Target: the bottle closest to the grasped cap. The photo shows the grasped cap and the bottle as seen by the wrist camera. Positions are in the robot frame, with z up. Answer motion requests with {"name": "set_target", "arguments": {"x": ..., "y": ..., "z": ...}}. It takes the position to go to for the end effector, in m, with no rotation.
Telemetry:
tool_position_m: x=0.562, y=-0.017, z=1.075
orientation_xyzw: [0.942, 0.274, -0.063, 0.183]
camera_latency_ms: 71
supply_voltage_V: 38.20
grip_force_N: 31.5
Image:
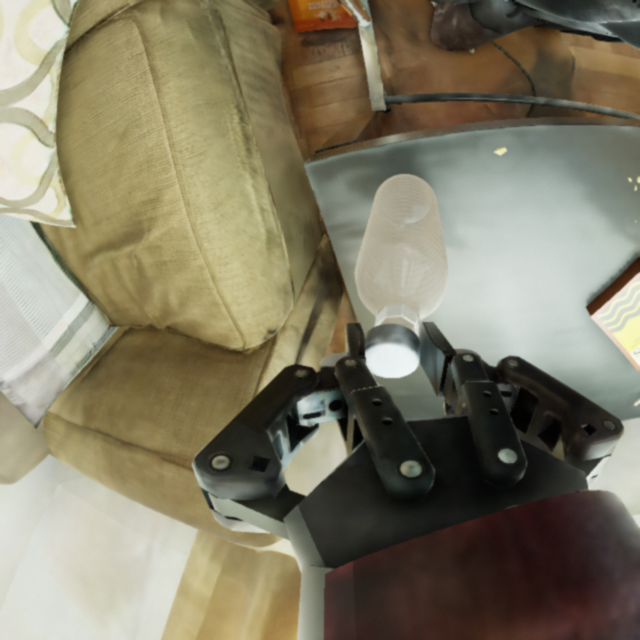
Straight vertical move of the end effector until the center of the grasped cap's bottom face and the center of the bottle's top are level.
{"name": "set_target", "arguments": {"x": 0.562, "y": -0.017, "z": 1.066}}

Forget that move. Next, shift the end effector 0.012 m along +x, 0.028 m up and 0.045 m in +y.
{"name": "set_target", "arguments": {"x": 0.574, "y": 0.028, "z": 1.103}}
